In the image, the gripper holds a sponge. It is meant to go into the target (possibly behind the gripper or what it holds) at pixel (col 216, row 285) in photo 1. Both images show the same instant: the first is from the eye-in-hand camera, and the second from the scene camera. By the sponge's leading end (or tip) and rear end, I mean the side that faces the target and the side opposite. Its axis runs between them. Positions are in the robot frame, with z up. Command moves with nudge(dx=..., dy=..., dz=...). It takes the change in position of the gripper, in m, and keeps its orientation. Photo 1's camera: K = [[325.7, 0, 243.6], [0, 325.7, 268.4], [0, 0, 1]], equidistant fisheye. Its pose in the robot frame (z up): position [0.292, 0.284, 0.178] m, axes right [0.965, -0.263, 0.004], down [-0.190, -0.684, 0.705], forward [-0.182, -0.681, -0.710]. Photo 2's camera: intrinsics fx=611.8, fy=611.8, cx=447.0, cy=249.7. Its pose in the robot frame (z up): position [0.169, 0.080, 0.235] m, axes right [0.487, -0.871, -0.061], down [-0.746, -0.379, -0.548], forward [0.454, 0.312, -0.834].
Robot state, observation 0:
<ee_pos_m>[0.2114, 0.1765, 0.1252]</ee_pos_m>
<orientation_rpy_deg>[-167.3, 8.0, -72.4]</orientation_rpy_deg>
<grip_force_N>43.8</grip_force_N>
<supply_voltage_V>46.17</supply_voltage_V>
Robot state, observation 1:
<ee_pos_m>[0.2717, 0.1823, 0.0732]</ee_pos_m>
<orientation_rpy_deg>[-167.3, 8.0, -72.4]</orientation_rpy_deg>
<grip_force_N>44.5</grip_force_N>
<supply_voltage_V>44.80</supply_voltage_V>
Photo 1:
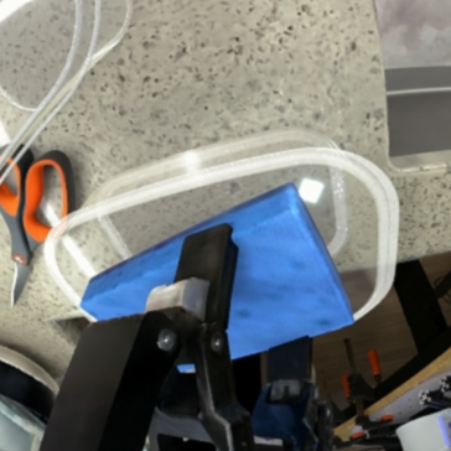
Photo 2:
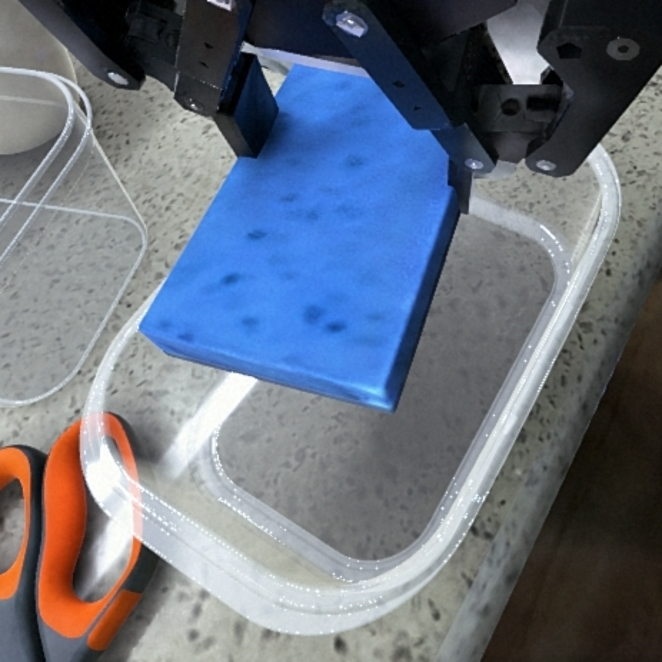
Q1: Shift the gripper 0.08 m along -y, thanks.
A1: nudge(dx=0.0000, dy=-0.0800, dz=0.0000)
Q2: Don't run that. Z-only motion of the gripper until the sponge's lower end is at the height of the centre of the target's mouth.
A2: nudge(dx=0.0000, dy=0.0000, dz=-0.0117)
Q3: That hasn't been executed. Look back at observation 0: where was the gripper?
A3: [0.2114, 0.1765, 0.1252]
